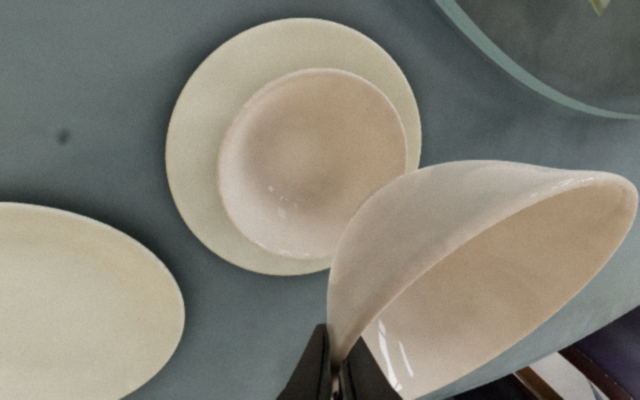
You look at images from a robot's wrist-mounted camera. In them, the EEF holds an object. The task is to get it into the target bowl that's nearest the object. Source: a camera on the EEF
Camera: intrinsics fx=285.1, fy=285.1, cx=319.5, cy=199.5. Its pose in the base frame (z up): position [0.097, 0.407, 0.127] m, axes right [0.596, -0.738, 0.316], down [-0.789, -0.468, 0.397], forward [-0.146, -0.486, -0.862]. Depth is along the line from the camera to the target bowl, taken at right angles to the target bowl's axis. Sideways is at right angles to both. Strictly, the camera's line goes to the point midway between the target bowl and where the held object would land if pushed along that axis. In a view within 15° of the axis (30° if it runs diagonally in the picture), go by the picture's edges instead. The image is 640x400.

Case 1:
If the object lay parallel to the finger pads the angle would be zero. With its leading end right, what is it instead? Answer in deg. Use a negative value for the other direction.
-19.4

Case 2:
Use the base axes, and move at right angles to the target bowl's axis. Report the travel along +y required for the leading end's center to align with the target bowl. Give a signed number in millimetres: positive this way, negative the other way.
+24

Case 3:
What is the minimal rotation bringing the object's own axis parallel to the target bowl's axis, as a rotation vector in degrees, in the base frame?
[-9, 8, 0]

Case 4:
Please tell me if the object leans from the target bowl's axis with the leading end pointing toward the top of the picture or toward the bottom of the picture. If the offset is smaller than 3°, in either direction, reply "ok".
Up

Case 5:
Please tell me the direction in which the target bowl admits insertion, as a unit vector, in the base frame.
[0.00, 0.00, -1.00]

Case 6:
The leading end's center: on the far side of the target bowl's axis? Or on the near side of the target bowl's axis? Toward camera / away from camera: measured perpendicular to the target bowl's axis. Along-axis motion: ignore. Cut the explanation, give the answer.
Far side

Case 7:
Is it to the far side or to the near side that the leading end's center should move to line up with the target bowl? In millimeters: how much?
23 mm to the near side

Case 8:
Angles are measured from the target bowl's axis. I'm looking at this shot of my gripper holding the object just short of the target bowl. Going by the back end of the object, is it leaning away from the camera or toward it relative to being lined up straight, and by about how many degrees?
Away from the camera, 10.2°
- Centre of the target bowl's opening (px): [321, 177]
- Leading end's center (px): [395, 219]
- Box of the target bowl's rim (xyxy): [223, 74, 402, 256]
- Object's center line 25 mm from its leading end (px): [428, 256]
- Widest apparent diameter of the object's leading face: 109 px
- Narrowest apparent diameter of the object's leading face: 66 px
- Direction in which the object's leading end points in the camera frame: [-0.35, -0.57, 0.74]
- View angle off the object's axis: 53.7°
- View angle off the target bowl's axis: 27.3°
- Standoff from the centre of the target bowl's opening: 42 mm
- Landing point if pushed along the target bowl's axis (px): [357, 187]
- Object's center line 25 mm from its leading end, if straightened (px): [428, 247]
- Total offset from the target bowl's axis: 25 mm
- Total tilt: 12.2°
